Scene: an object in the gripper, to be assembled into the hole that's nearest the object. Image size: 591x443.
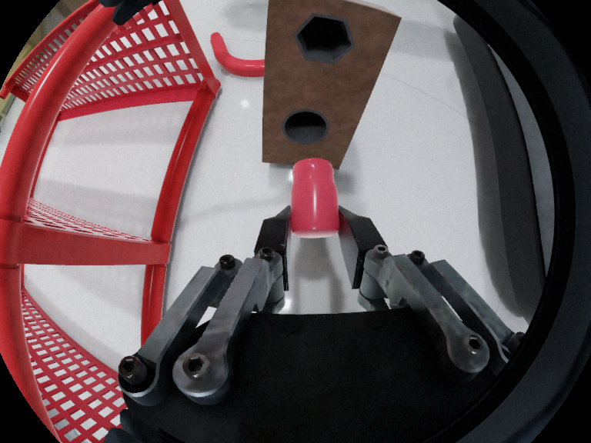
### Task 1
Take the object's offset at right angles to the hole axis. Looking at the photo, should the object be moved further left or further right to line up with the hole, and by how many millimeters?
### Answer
Further left, 3.8 mm
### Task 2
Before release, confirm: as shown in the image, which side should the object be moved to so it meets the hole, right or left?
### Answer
Left
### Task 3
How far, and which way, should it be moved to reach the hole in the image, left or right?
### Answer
3.8 mm left
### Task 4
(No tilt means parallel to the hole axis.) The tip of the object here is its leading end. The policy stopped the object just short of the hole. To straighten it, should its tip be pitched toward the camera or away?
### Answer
Its tip should be pitched away from the camera.
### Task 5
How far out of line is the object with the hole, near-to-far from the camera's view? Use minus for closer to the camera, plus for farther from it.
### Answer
+3.2 mm
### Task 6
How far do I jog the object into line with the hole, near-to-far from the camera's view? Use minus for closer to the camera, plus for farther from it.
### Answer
-3.2 mm
